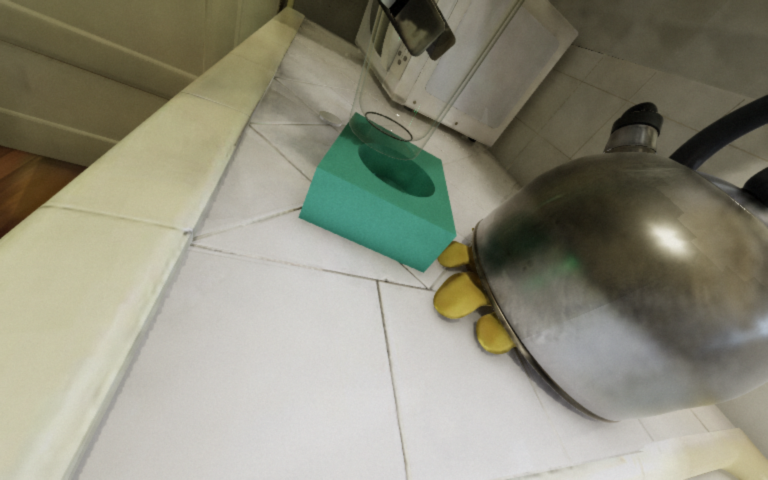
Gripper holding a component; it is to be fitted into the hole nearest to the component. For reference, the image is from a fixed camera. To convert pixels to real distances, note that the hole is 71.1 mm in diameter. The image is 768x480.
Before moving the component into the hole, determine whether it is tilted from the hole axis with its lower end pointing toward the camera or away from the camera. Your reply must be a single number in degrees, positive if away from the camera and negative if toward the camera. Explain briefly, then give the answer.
If it were straight, the component would be seen about 72° from end-on
It's seen about 72° from end-on
Its top leans 72 - 72 = 0°
Answer: 0
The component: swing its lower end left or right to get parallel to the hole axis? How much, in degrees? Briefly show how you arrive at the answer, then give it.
Lower end at (382, 140)
50 mm back along its center line: (411, 78)
If it were straight, that would be at (413, 79)
The difference has a component of 2.1 px left
At about 1.39 px/mm, that's 2.1 / 1.39 = 1.5 mm
Its top leans asin(1.5 / 50) = 2° that way, so its lower end points right
Answer: left, 2°
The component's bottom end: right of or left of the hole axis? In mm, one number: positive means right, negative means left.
-22.2
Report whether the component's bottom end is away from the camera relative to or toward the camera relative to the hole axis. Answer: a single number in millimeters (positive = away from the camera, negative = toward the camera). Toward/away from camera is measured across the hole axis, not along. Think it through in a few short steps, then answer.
Lower end at (382, 140), hole at (398, 168)
Gap along the axis ≈ 7.9 mm
Pushed straight in, it lands at (378, 148)
Its miss has a component of 7.4 px away from the camera
Scale that way ≈ 0.44 px/mm
Offset = 7.4 / 0.44 = 16.8 mm
Answer: 16.8
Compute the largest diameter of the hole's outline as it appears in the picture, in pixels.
88 px
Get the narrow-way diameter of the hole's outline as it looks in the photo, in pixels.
33 px
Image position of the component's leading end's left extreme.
(350, 122)
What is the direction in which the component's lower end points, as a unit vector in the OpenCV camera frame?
[-0.43, 0.69, 0.59]
